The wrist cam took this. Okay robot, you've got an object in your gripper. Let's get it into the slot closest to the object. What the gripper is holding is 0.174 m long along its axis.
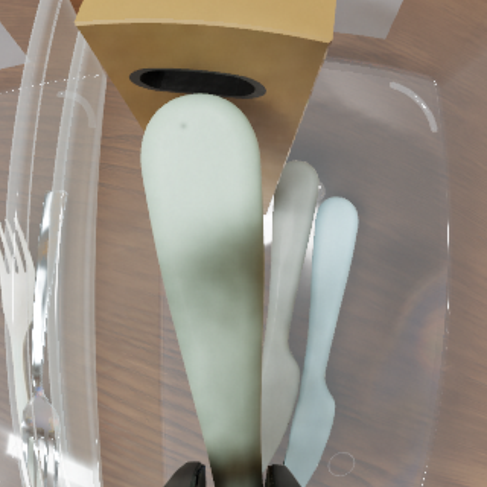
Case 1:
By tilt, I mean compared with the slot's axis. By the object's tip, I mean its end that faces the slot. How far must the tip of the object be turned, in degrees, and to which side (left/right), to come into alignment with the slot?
17.2 degrees, right
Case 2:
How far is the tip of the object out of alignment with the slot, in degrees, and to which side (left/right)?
17.2 degrees, left
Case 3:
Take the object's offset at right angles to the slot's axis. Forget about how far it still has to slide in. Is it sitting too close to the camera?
Yes
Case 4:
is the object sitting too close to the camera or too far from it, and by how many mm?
too close to the camera, 2.1 mm
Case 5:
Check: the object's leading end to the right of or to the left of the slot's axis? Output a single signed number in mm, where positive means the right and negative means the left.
-0.3
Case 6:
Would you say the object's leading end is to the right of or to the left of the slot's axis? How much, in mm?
Left, 0.3 mm
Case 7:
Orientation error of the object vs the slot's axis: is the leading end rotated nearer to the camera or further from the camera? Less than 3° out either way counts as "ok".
Nearer
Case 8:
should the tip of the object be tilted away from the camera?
yes
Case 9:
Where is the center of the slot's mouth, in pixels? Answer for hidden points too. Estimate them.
(196, 82)
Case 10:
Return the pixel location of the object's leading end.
(191, 95)
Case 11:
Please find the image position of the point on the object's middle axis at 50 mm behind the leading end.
(221, 345)
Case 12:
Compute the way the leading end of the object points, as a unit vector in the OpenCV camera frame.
[-0.11, -0.94, -0.33]
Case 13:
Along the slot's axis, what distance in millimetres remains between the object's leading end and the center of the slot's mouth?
4.1 mm
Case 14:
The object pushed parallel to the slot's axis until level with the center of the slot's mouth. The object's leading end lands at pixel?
(195, 77)
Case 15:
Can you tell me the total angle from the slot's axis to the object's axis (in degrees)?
19.0°
